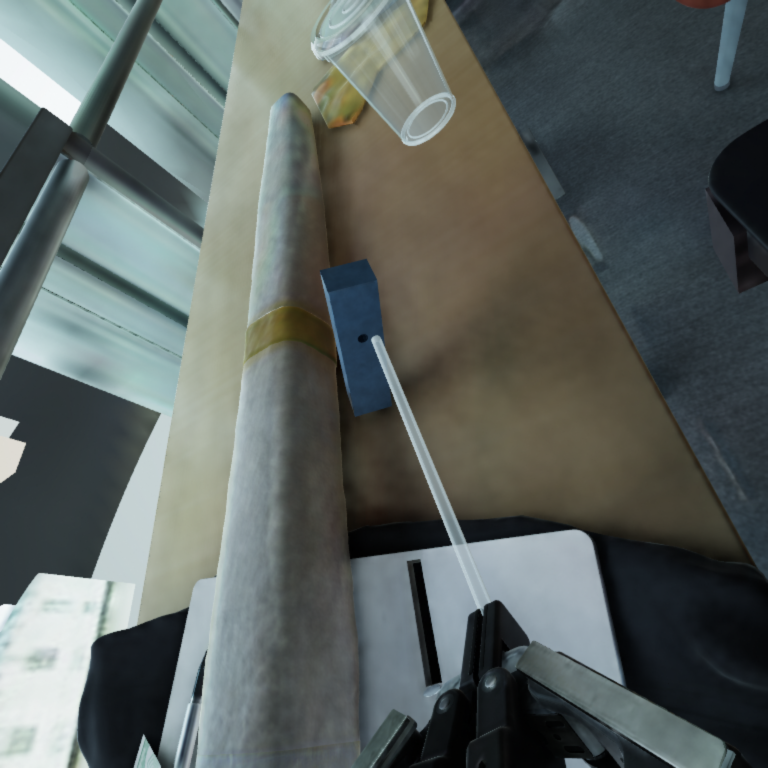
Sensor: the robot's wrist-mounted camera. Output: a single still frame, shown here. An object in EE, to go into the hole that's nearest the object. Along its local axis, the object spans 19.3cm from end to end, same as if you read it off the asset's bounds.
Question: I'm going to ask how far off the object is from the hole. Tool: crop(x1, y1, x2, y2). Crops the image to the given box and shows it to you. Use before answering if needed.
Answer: crop(310, 300, 410, 400)
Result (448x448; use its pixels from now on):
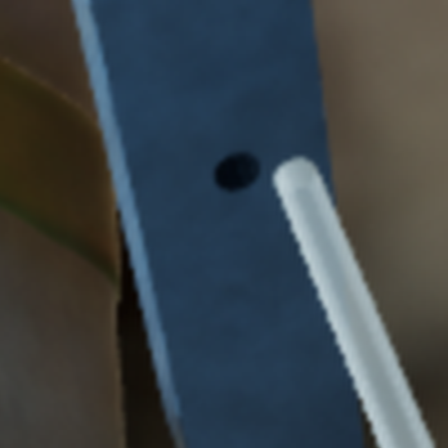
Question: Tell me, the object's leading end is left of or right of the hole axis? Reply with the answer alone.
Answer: Right
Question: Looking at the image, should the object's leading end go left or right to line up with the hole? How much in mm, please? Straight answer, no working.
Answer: 7 mm left
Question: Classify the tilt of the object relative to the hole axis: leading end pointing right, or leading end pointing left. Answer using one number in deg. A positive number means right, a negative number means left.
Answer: 1
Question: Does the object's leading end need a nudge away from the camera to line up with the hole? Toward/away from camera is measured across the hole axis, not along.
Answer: No
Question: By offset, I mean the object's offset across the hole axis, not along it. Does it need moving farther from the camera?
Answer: No.
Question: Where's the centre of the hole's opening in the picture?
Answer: (237, 172)
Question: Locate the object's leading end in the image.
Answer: (295, 174)
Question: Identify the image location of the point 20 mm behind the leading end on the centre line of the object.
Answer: (336, 273)
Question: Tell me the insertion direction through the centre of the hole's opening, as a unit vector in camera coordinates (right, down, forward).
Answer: [-0.29, -0.70, 0.66]
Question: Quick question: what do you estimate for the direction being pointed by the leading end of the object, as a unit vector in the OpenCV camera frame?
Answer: [-0.28, -0.71, 0.65]
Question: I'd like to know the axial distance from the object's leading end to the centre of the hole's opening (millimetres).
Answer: 1
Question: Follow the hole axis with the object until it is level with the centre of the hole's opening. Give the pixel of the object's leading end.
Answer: (293, 169)
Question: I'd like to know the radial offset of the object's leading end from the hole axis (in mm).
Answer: 8
